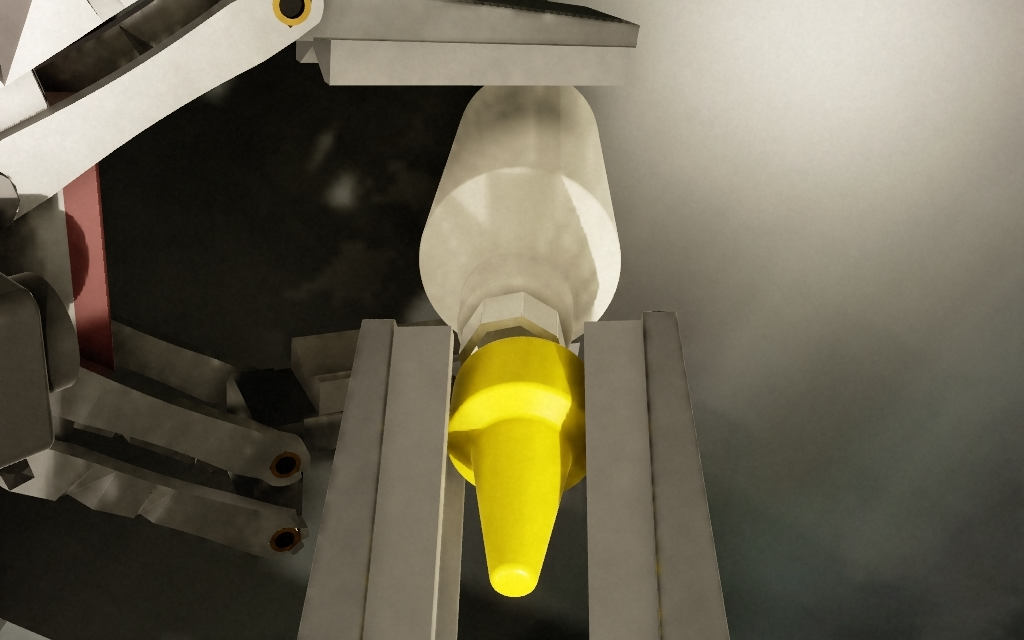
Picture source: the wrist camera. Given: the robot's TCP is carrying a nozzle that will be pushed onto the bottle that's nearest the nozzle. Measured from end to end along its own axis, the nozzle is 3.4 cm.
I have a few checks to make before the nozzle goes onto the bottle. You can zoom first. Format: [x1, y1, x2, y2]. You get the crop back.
[270, 220, 690, 640]
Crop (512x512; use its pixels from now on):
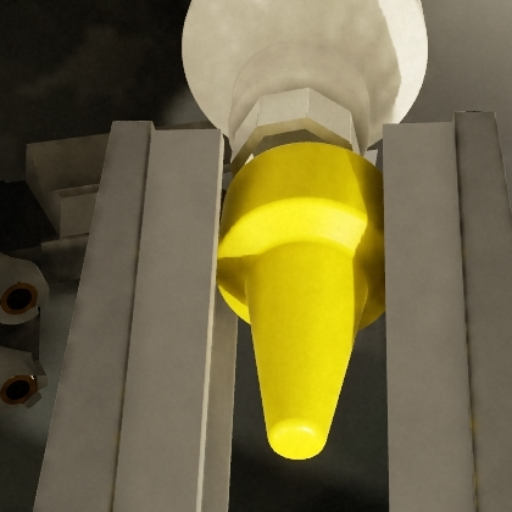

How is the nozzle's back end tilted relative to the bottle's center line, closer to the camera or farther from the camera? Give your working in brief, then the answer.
Leading end at x=311, y=210
30 mm back along its center line: x=298, y=410
If it were straight, that would be at x=304, y=380
The difference has a component of 31.8 px farther from the camera
At about 8.57 px/mm, that's 31.8 / 8.57 = 3.7 mm
Its back end leans asin(3.7 / 30) = 7° that way, so its leading end points closer to the camera
=> farther

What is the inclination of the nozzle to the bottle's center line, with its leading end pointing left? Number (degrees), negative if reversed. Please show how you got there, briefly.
Leading end at x=311, y=210
30 mm back along its center line: x=298, y=410
If it were straight, that would be at x=304, y=380
The difference has a component of 4.2 px left
At about 10.89 px/mm, that's 4.2 / 10.89 = 0.4 mm
Its back end leans asin(0.4 / 30) = 1° that way, so its leading end points right
=> -1

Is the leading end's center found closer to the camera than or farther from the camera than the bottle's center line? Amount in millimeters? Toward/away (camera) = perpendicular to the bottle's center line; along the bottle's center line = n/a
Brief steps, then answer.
Leading end at x=311, y=210, bottle at x=295, y=176
Gap along the axis ≈ 3.7 mm
Pushed straight on, it lands at x=311, y=194
Its miss has a component of 17.1 px farther from the camera
Scale that way ≈ 7.42 px/mm
Offset = 17.1 / 7.42 = 2.3 mm
=> farther, 2.3 mm

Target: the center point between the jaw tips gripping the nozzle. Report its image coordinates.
x=307, y=179

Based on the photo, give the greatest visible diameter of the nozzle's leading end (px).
174 px

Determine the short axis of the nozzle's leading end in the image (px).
137 px

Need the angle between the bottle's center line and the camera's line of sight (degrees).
29°

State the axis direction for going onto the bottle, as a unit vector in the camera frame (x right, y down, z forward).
[0.03, -0.45, 0.89]

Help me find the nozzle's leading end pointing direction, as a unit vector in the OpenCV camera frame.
[0.05, -0.55, 0.83]

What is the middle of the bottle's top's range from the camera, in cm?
13.2 cm
